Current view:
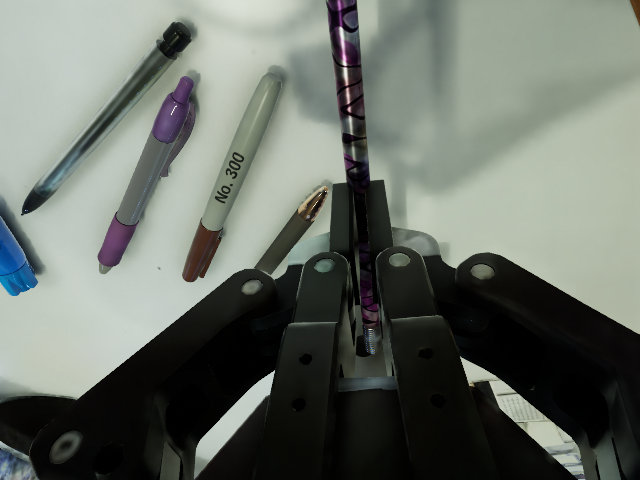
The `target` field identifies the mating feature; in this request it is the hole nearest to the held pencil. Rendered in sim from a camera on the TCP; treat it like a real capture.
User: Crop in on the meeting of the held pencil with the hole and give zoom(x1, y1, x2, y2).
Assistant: zoom(320, 290, 420, 390)
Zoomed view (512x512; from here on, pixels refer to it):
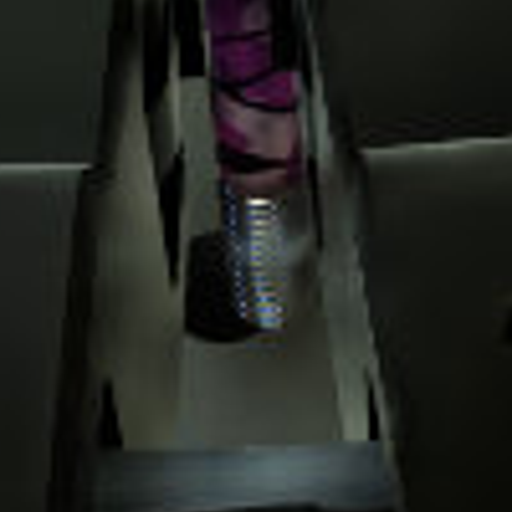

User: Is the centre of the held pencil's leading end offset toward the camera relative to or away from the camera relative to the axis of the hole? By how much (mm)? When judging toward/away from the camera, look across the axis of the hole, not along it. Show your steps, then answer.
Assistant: Leading end at (276, 298), hole at (222, 285)
Gap along the axis ≈ 0.4 mm
Pushed straight in, it lands at (276, 300)
Its miss has a component of 19.3 px toward the camera
Scale that way ≈ 9.59 px/mm
Offset = 19.3 / 9.59 = 2.0 mm
So: 2.0 mm toward

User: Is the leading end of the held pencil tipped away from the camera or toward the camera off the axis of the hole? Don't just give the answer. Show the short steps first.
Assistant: If it were straight, the held pencil would be seen about 32° from end-on
It's seen about 37° from end-on
Its tail end leans 37 - 32 = 5° away from the camera, so its leading end points toward the camera
So: Toward

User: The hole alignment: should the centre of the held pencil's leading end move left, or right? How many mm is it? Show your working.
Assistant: Leading end at (276, 298), hole at (222, 285)
Gap along the axis ≈ 0.4 mm
Pushed straight in, it lands at (276, 300)
Its miss has a component of 51.5 px right
Scale that way ≈ 10.94 px/mm
Offset = 51.5 / 10.94 = 4.7 mm
So: 4.7 mm left
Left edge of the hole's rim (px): (158, 291)
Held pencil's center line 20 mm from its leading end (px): (262, 153)
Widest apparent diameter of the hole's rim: 129 px
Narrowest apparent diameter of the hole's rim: 112 px
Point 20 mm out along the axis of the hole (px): (205, 158)
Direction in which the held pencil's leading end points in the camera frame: [0.14, 0.78, 0.61]
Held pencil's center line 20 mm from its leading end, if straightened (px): (262, 169)
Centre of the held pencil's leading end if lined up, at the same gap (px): (222, 283)
